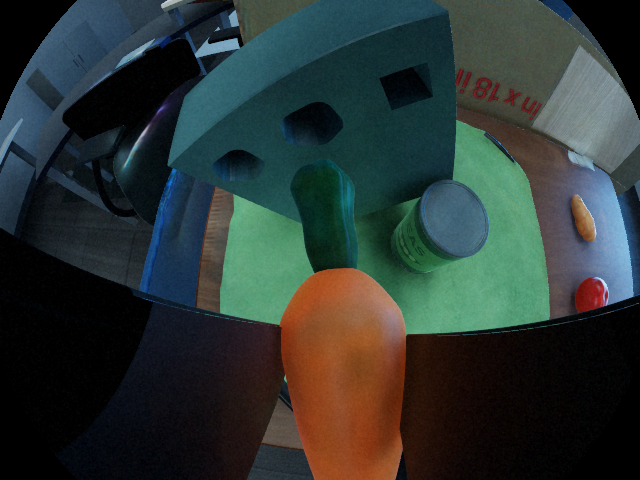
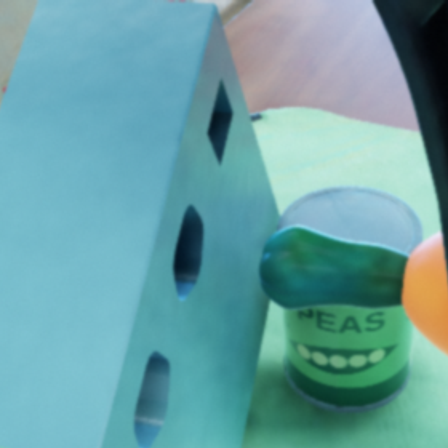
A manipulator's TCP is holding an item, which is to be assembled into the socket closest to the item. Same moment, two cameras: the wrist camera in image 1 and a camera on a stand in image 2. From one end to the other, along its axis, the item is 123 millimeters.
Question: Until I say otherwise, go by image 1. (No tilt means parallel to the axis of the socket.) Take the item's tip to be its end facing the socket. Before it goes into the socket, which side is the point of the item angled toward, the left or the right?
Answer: It's angled toward the right.

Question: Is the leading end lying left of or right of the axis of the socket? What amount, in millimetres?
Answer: Left, 0.8 mm

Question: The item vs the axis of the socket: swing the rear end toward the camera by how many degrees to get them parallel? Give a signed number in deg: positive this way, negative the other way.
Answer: -2.9

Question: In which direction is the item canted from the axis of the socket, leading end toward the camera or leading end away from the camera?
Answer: Away
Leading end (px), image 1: [318, 168]
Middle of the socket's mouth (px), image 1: [312, 126]
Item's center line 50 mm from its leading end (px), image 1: [345, 354]
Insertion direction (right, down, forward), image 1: [-0.16, -0.95, 0.28]
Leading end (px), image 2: [263, 264]
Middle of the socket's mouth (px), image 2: [189, 251]
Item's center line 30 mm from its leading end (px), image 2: [406, 279]
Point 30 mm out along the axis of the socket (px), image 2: [325, 268]
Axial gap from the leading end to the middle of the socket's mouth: 16.9 mm
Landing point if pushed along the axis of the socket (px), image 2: [188, 254]
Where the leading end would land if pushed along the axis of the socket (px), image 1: [310, 127]
